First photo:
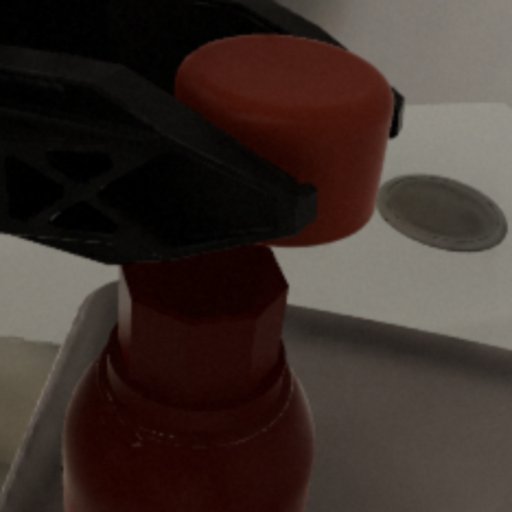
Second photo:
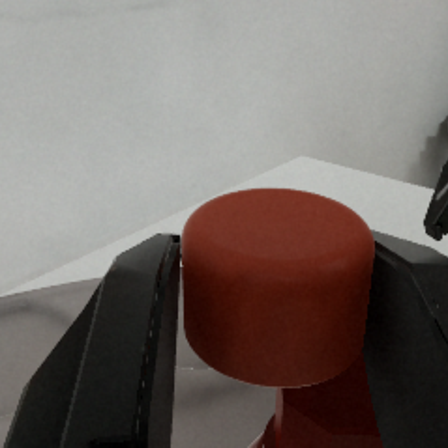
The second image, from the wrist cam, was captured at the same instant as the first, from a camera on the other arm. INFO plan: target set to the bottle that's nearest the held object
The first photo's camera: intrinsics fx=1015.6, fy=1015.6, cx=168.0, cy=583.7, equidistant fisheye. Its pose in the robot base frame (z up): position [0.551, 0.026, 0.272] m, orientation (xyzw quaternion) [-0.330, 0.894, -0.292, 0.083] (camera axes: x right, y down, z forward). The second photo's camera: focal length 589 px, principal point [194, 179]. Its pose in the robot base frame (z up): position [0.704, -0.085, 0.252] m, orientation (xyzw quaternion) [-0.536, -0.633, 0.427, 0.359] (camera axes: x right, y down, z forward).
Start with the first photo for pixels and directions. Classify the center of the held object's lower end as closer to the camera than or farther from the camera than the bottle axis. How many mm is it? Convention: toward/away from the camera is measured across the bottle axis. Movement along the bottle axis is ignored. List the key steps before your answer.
The first photo: leading end at [273, 191], bottle at [204, 273]
The second photo: leading end at [272, 325], bottle at [349, 381]
Let g be the gap along the axis, d the offset away from the first photo's camera, and s the offset to the right in the first photo
s ≈ 8.7 mm
In the first photo it looks 13.3 mm out along the axis: 0.8 g + 0.6 d - 0.02 s = 13.3
In the second photo it looks 6.5 mm out along the axis: 0.77 g - 0.43 d + 0.48 s = 6.5
Solving: g = 8.9 mm, d = 10.6 mm
Final answer: 10.6 mm farther
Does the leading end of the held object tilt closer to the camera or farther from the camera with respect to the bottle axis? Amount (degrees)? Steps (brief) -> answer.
If it were straight, the held object would be seen about 58° from end-on
It's seen about 59° from end-on
Its rear end leans 59 - 58 = 1° farther from the camera, so its leading end points closer to the camera
Final answer: 1 degree closer
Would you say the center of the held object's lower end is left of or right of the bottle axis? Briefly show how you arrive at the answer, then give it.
Leading end at [273, 191], bottle at [204, 273]
Gap along the axis ≈ 8.9 mm
Pushed straight on, it lands at [267, 239]
Its miss has a component of 58.2 px right
Scale that way ≈ 6.69 px/mm
Offset = 58.2 / 6.69 = 8.7 mm
Final answer: Right
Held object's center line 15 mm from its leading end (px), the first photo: [283, 102]
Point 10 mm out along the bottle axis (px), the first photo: [209, 217]
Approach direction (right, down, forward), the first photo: [-0.04, 0.58, 0.82]
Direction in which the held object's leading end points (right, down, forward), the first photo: [-0.03, 0.59, 0.80]
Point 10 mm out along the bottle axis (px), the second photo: [354, 333]
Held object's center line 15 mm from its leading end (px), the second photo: [275, 250]
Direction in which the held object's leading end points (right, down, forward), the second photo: [0.02, 0.92, 0.40]
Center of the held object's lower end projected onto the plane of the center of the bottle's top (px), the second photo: [270, 367]
